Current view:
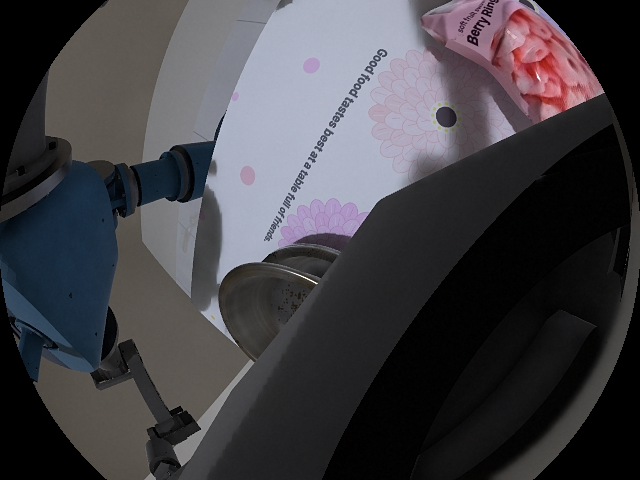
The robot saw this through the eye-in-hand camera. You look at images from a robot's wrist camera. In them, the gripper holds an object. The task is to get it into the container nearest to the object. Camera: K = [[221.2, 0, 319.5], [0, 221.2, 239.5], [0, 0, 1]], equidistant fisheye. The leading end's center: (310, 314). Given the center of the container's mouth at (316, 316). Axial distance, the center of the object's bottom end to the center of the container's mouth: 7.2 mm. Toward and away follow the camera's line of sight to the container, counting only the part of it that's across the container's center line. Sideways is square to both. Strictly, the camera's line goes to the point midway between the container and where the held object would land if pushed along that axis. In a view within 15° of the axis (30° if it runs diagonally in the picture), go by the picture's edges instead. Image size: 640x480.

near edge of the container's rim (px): (346, 269)
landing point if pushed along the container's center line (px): (313, 310)
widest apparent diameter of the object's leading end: 89 px
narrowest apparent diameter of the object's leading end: 58 px
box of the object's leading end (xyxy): [272, 276, 353, 344]
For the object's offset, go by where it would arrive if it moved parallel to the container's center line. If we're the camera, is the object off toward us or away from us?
toward us
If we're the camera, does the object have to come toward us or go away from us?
away from us
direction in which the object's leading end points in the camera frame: [0.38, -0.38, 0.85]
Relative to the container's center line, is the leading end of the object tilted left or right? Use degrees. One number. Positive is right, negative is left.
0
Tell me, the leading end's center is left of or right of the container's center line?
left
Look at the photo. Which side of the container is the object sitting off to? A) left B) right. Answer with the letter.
A
